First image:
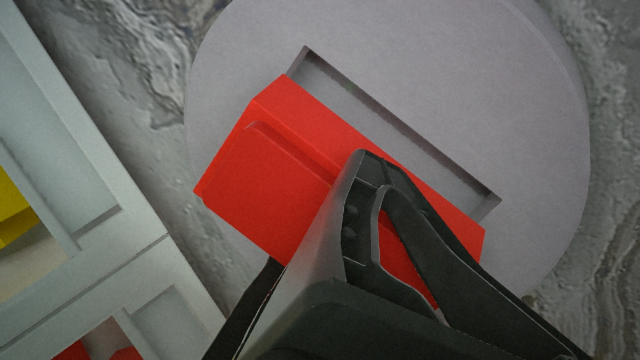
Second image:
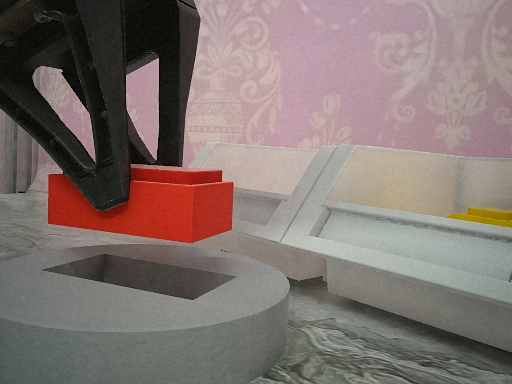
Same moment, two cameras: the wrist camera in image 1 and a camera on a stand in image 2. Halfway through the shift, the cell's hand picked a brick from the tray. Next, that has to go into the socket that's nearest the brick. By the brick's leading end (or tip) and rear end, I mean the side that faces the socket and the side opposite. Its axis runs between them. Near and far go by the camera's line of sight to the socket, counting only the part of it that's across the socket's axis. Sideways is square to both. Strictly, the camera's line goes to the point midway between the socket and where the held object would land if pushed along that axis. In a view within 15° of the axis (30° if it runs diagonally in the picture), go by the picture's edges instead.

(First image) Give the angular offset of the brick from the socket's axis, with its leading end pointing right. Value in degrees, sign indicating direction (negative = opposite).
-0.5
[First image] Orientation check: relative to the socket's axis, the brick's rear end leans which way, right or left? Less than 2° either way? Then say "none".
none
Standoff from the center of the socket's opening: 0.0190 m
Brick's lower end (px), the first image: [349, 193]
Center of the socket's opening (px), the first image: [366, 166]
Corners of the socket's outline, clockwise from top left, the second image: [40, 269], [104, 253], [238, 276], [192, 300]
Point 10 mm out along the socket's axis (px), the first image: [356, 182]
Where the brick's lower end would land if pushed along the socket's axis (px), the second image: [139, 274]
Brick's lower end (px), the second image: [141, 226]
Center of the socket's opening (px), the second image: [141, 273]
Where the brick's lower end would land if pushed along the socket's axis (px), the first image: [369, 162]
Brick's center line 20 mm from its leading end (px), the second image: [142, 176]
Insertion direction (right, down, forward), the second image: [-0.06, 1.00, 0.08]
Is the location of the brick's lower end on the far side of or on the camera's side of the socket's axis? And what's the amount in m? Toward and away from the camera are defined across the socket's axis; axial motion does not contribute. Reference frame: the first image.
Camera's side, 0.0015 m
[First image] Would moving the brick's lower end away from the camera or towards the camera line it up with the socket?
Away
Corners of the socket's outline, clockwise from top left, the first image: [304, 44], [503, 199], [422, 276], [243, 136]
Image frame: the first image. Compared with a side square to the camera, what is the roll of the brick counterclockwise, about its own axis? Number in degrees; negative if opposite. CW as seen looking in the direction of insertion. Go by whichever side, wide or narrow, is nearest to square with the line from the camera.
-7.7
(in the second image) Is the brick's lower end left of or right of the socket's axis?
Left
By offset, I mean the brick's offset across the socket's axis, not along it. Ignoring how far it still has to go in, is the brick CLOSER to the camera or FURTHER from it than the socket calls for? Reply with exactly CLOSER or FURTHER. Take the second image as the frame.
CLOSER
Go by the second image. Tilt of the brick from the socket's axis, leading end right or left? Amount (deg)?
Right, 0.9°
